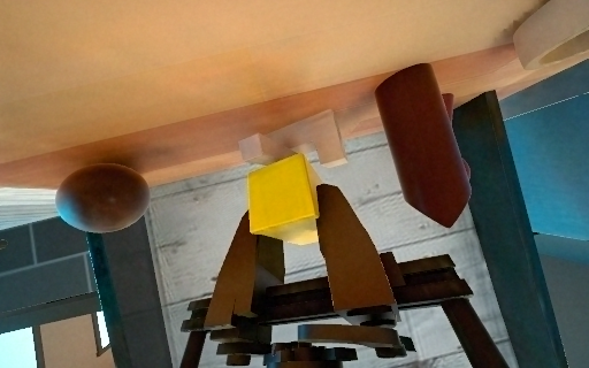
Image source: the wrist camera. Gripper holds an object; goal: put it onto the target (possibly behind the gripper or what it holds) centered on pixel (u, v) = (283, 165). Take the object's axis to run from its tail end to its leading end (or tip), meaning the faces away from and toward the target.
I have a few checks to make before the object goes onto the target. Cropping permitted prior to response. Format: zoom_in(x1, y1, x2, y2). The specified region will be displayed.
zoom_in(190, 110, 330, 250)
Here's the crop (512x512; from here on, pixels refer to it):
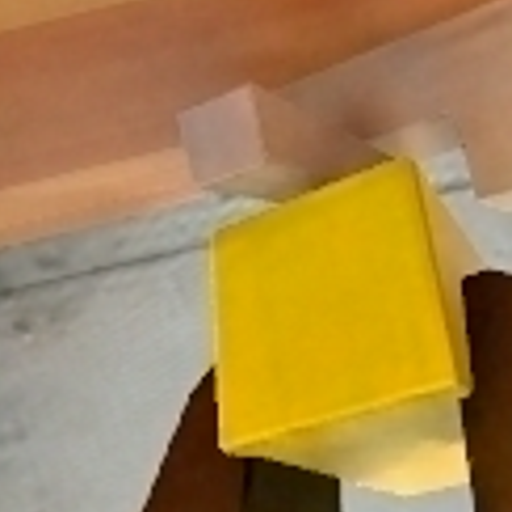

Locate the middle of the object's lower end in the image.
[391, 276]

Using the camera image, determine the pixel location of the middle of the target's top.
[340, 204]

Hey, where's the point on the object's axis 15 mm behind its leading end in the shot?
[406, 363]

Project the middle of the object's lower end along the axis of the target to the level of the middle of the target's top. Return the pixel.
[371, 196]

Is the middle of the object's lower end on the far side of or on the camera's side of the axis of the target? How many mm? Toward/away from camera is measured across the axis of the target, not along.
Hard to tell from this view: probably between 9 mm to the camera's side and 7 mm to the far side. A closer look or another angle would help.

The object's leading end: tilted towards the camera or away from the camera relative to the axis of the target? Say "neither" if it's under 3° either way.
Away

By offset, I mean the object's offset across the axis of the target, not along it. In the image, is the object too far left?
No

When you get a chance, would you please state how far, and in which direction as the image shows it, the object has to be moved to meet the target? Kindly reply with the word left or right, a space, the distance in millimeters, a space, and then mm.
left 5 mm

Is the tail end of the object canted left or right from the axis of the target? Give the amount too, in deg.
4° left
